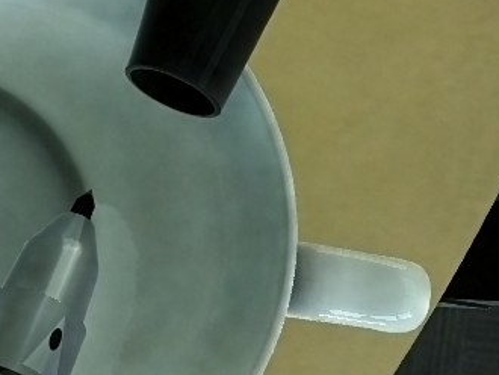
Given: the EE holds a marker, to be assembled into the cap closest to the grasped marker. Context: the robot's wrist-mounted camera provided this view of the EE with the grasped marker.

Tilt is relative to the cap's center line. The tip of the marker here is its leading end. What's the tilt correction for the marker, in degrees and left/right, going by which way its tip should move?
3° right
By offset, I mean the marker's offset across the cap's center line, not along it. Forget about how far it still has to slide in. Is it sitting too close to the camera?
No
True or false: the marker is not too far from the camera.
False
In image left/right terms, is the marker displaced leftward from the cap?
Yes
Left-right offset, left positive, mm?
4.5 mm
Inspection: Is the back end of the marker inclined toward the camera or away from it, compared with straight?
The back end is inclined 22° toward the camera.
